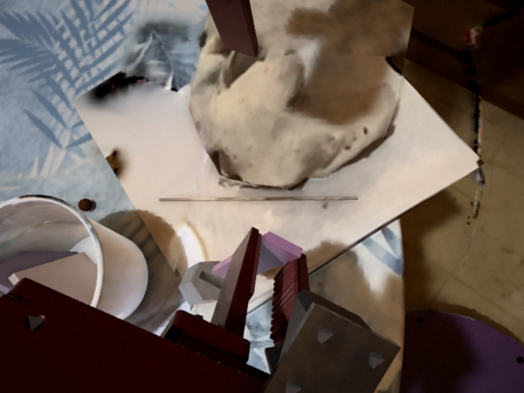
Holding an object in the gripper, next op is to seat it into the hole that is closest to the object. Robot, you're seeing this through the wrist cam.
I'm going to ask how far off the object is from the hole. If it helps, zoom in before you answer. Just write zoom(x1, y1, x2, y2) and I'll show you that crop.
zoom(170, 230, 270, 330)
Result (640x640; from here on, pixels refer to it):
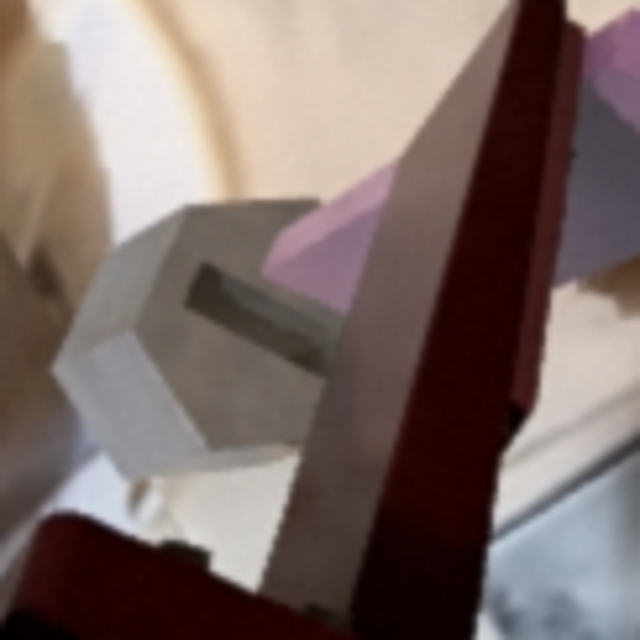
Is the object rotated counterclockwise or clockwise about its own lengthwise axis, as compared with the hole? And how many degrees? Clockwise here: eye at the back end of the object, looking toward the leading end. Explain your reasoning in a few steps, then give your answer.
Across its leading end, its midline runs from [269, 254] to [422, 326]
Matched to the hole, that would run from [270, 252] to [422, 327]
So it's rolled about 1° counterclockwise
Answer: counterclockwise, 1°
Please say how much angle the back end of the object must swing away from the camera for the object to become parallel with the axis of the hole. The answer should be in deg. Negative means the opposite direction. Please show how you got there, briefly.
If it were straight, the object would be seen about 24° from end-on
It's seen about 19° from end-on
Its back end leans 24 - 19 = 5° closer to the camera, so its leading end points farther from the camera
Answer: 5
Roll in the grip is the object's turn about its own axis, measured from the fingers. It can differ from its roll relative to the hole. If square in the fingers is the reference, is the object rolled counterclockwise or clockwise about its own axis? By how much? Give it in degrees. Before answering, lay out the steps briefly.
Across its leading end, its midline runs from [269, 254] to [422, 326]
Square in the fingers, that would run from [270, 252] to [422, 327]
So it's rolled about 1° counterclockwise
Answer: counterclockwise, 1°
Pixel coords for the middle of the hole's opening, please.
[265, 320]
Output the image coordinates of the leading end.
[346, 290]
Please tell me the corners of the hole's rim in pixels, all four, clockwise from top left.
[202, 260], [347, 334], [328, 381], [181, 306]
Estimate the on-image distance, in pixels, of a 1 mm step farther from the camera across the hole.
7.6
